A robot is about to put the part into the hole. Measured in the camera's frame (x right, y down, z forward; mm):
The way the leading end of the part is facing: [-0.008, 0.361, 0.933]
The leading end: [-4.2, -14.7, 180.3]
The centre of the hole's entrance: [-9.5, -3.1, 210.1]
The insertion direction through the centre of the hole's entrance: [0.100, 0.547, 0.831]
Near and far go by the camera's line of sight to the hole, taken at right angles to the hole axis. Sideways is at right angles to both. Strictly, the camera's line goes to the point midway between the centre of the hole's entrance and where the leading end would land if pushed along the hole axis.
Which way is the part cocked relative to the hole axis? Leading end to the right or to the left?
left
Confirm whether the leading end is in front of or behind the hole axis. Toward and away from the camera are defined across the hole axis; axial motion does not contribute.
in front
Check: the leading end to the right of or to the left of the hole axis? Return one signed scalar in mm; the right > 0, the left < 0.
+7.0
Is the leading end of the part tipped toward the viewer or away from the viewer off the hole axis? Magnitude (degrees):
away, 13 deg
